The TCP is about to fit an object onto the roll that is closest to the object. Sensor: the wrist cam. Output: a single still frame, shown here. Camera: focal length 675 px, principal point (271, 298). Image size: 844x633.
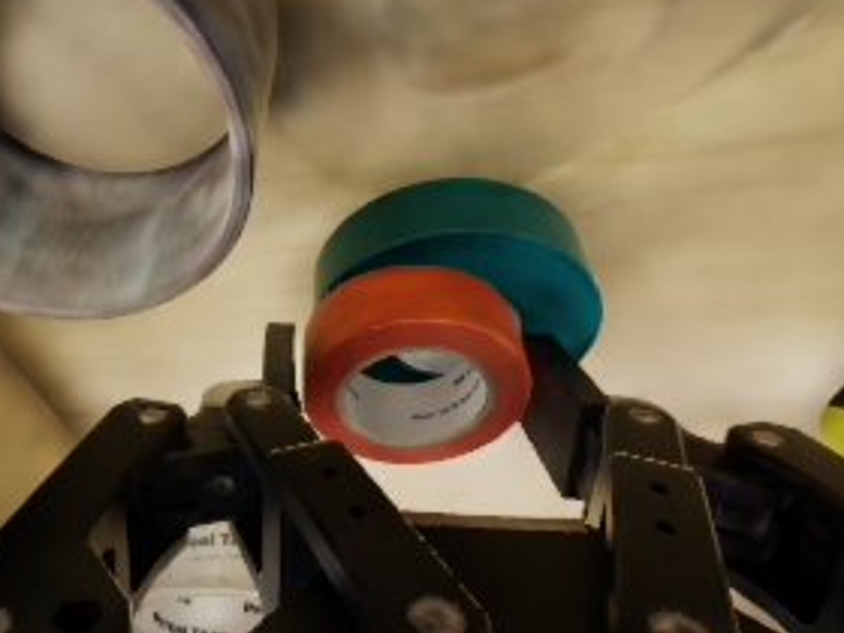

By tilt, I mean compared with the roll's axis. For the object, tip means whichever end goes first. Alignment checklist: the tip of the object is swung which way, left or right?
left
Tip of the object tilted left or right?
Left
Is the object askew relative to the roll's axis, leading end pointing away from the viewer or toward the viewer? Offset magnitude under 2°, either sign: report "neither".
away
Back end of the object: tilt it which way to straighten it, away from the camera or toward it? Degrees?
Away from the camera, 4°
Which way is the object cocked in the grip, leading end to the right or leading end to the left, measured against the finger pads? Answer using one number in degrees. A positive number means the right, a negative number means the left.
0
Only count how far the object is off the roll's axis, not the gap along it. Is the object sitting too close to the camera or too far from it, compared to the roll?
Too close
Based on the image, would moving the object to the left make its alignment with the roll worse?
Yes
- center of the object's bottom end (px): (407, 342)
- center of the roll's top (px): (451, 337)
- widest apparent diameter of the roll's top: 292 px
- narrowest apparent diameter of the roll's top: 183 px
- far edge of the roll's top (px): (457, 415)
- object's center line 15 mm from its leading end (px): (413, 387)
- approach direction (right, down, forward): [0.08, -0.73, 0.68]
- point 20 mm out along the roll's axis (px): (460, 401)
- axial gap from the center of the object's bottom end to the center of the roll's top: 4 mm
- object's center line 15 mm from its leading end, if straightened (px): (410, 391)
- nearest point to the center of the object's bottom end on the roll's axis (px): (453, 350)
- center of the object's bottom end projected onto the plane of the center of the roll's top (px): (406, 329)
